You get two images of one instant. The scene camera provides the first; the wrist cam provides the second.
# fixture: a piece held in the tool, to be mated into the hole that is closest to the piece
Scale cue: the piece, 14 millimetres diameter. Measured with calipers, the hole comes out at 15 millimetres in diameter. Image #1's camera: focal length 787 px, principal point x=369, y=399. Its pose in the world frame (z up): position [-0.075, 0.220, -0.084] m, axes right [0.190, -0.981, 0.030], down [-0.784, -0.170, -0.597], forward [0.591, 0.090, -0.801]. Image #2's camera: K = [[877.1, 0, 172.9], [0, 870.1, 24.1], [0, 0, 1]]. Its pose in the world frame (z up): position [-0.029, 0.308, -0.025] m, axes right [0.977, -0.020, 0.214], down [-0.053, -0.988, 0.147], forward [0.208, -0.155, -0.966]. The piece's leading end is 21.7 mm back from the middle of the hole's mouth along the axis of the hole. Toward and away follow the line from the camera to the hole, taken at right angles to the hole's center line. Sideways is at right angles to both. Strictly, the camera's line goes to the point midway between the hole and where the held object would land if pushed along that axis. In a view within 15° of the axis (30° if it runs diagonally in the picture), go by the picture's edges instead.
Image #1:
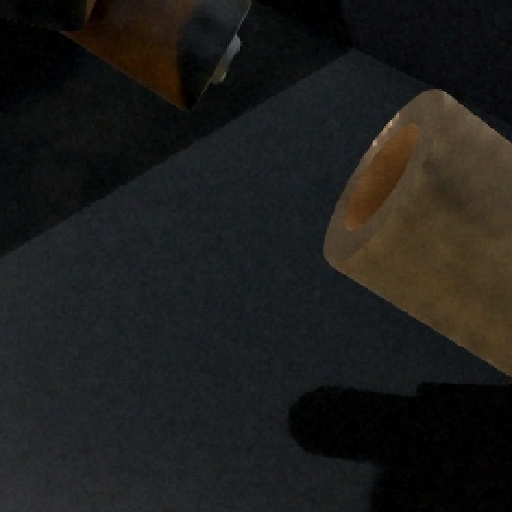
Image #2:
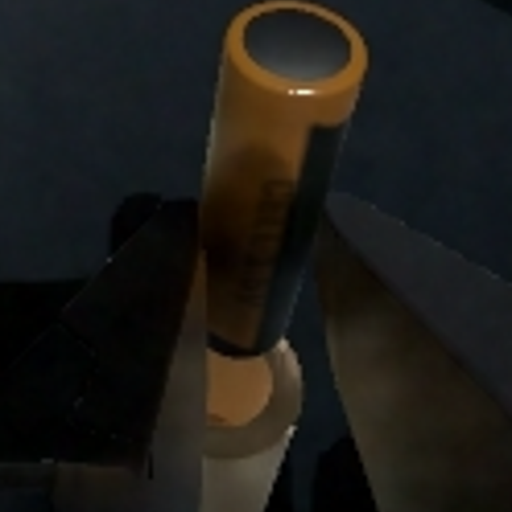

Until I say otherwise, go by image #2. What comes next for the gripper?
Swing the piece's rear end 2.3° closer to the camera, pivoting on its leading end. Shift the piece 2 mm farther from the camera. Then push it straight in.
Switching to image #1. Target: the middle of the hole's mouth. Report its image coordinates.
x=379, y=177
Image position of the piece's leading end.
x=230, y=64
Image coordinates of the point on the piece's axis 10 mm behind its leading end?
x=147, y=7
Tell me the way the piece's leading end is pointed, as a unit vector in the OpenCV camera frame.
[0.82, 0.44, 0.36]
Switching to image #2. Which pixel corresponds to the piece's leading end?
x=235, y=317
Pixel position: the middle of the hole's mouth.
x=222, y=377
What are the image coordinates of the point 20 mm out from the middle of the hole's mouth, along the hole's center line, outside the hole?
x=236, y=311
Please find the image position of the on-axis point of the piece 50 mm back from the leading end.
x=296, y=45
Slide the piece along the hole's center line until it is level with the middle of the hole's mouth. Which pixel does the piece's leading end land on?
x=220, y=388
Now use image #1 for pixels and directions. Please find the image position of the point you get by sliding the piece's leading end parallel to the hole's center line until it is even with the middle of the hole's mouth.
x=386, y=173
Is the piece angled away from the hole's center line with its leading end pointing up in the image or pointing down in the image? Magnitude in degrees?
Up, 0.8°
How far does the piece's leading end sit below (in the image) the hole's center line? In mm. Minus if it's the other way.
-1
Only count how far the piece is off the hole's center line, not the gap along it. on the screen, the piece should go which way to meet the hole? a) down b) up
a
